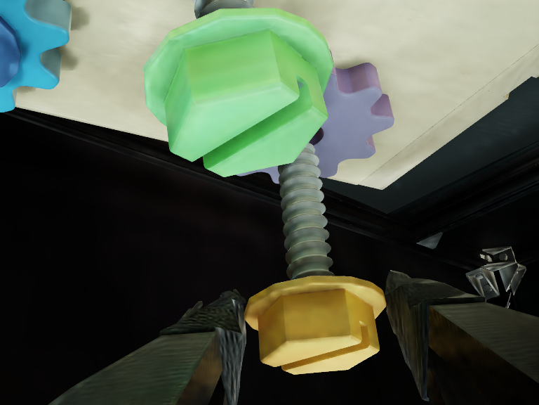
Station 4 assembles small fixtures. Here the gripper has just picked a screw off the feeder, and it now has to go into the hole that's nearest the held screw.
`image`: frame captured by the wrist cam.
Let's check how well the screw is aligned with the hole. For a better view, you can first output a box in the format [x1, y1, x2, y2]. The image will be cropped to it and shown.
[180, 90, 410, 320]
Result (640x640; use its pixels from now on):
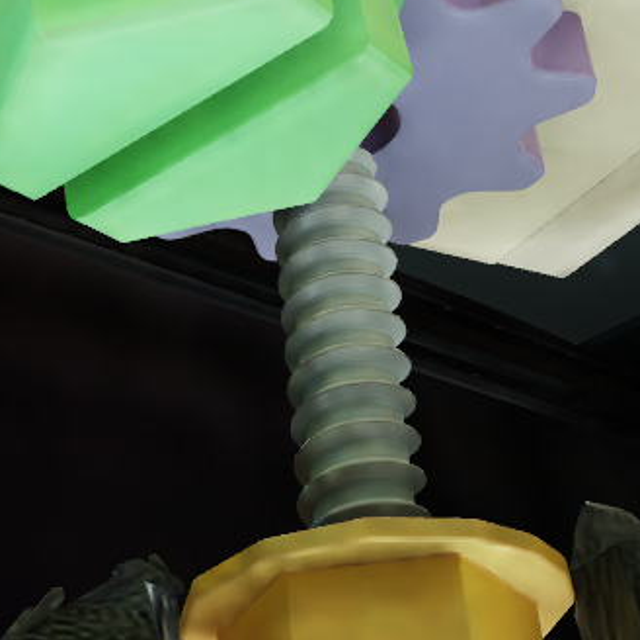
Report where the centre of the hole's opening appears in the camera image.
(336, 130)
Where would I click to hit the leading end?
(322, 170)
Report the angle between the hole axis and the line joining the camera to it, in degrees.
56
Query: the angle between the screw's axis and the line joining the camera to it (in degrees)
52
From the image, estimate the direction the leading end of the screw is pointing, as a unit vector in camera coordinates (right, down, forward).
[-0.06, -0.84, 0.54]
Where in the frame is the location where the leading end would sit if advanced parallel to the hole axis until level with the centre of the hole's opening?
(317, 131)
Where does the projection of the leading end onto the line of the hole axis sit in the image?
(342, 169)
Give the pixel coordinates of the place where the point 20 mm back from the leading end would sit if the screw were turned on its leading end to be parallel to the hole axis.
(348, 343)
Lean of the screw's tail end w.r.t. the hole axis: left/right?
left
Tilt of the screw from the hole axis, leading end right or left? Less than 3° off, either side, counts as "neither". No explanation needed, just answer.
neither
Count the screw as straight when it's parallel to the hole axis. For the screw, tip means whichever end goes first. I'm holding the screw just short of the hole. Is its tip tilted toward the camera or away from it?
Away from the camera.
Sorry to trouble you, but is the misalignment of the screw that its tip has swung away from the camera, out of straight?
Yes
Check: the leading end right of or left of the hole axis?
left
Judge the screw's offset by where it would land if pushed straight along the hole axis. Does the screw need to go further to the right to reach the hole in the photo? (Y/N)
Y
